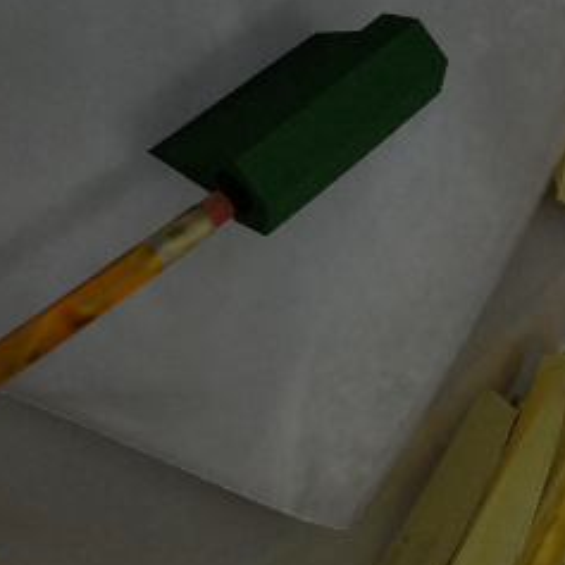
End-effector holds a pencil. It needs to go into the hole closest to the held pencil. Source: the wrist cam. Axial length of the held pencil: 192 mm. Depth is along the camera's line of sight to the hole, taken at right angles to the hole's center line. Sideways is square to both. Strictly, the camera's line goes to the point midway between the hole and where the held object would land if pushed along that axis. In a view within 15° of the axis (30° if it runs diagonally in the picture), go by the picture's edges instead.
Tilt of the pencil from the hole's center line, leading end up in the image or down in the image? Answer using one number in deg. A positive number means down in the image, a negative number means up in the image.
0
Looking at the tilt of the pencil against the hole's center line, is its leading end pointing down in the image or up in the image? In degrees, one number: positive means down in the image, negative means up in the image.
0
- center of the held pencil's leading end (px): [226, 201]
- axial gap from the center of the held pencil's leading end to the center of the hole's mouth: 0.2 mm
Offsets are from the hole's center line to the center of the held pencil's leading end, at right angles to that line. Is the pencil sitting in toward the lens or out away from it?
out
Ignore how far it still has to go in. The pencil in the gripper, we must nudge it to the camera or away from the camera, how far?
To the camera, 6.1 mm.
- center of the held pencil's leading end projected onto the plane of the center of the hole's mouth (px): [226, 201]
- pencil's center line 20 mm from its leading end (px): [148, 258]
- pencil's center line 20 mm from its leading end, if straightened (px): [148, 259]
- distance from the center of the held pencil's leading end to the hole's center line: 6.1 mm
